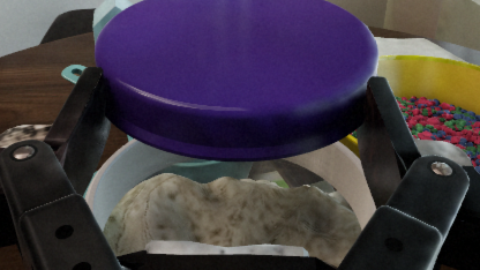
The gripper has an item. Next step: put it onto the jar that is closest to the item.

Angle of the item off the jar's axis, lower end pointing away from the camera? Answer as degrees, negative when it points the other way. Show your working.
If it were straight, the item would be seen about 64° from end-on
It's seen about 60° from end-on
Its top leans 64 - 60 = 4° towards the camera, so its lower end points away from the camera
So: 4
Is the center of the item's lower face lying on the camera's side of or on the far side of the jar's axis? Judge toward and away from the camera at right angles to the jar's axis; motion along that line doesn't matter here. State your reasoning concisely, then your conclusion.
Lower end at (235, 71), jar at (233, 184)
Gap along the axis ≈ 22.5 mm
Pushed straight on, it lands at (234, 127)
Its miss has a component of 56.2 px away from the camera
Scale that way ≈ 1.78 px/mm
Offset = 56.2 / 1.78 = 31.6 mm
So: Far side
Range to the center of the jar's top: 15.9 cm
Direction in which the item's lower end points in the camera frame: [-0.01, 0.87, 0.49]
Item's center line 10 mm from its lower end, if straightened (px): (236, 44)
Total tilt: 4°
